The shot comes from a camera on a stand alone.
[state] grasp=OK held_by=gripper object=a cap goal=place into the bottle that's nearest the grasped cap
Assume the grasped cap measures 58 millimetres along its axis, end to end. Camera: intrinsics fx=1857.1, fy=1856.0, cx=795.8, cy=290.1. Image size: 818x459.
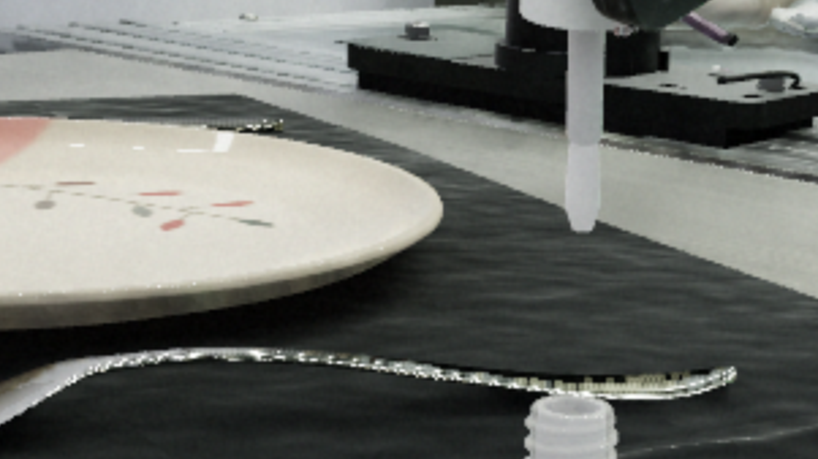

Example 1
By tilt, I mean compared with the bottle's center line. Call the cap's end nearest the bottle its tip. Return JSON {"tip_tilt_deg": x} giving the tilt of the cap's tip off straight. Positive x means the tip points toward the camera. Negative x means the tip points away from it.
{"tip_tilt_deg": -8}

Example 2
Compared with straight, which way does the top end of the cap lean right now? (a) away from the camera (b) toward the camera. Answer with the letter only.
b

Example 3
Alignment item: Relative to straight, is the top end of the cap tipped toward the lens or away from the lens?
The top end is tipped 8° toward the lens.

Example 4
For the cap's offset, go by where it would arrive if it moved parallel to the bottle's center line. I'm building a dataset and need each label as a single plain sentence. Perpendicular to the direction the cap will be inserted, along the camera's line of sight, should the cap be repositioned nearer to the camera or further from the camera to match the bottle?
It should be repositioned further from the camera.

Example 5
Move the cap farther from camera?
Yes

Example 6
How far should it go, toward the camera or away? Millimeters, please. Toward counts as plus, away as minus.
-2.1 mm
